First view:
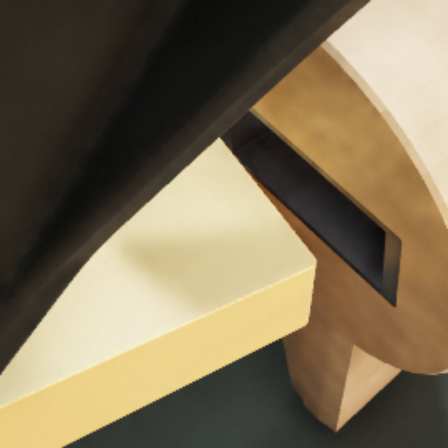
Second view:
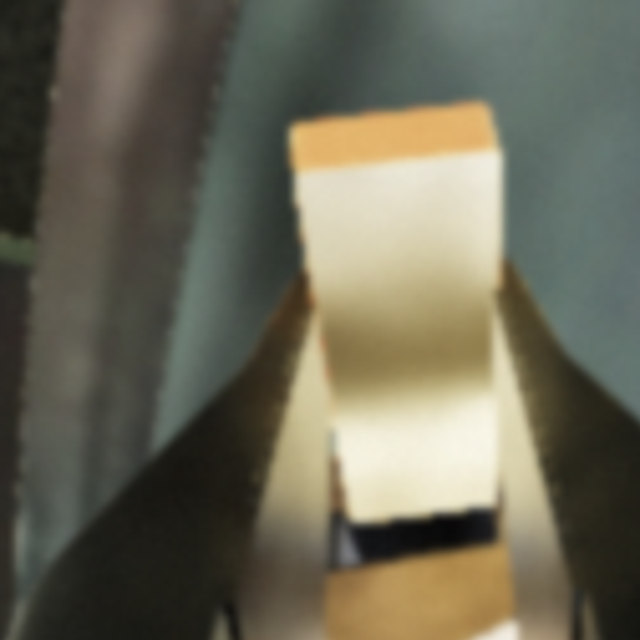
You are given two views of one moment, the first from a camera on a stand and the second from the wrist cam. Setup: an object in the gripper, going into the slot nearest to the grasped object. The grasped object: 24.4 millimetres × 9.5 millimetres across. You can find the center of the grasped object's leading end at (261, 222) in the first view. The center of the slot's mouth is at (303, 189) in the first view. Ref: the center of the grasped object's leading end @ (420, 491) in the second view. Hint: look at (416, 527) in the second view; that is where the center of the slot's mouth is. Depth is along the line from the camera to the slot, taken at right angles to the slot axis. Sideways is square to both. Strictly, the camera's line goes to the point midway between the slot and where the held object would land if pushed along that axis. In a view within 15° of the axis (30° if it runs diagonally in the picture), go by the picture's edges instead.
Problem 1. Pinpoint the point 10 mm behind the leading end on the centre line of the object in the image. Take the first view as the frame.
(169, 258)
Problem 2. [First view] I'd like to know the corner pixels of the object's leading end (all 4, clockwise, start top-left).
(213, 128), (320, 263), (312, 323), (210, 187)
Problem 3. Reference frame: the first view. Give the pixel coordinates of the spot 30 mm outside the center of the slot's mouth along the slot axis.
(22, 379)
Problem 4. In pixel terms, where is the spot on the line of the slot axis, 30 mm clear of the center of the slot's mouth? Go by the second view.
(371, 396)
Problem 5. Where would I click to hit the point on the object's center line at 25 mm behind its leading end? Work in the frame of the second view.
(413, 398)
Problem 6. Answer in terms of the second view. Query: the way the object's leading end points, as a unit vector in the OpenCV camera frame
[0.00, 0.66, 0.75]
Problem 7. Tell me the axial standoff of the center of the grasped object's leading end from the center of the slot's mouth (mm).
4
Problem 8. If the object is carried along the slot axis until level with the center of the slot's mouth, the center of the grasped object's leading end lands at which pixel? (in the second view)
(426, 508)
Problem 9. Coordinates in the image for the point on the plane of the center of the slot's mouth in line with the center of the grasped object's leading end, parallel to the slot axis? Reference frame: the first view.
(293, 200)
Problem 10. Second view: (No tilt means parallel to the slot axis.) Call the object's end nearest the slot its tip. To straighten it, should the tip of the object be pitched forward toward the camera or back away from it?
The tip should be pitched forward toward the camera.
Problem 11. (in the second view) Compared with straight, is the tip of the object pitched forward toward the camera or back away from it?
The tip is pitched back away from the camera.
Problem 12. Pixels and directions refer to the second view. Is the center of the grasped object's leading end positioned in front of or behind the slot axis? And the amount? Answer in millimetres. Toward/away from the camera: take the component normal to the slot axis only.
3 mm behind
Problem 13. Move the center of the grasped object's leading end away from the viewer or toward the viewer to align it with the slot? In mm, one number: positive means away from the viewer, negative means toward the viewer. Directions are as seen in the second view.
-3
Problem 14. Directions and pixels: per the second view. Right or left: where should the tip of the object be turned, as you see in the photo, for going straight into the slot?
right
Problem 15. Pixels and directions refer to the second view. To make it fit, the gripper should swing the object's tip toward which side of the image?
Right
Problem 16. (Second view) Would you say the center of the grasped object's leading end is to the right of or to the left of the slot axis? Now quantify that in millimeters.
3 mm right
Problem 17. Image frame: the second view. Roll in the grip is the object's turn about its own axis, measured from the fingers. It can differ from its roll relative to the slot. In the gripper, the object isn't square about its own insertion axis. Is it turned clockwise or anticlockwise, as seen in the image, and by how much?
anticlockwise, 6°
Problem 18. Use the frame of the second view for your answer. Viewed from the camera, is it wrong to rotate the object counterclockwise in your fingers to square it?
Yes
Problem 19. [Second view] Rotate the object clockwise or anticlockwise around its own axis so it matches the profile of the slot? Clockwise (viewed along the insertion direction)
Clockwise
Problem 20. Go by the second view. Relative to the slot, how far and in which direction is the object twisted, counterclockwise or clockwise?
It's twisted 5° counterclockwise.
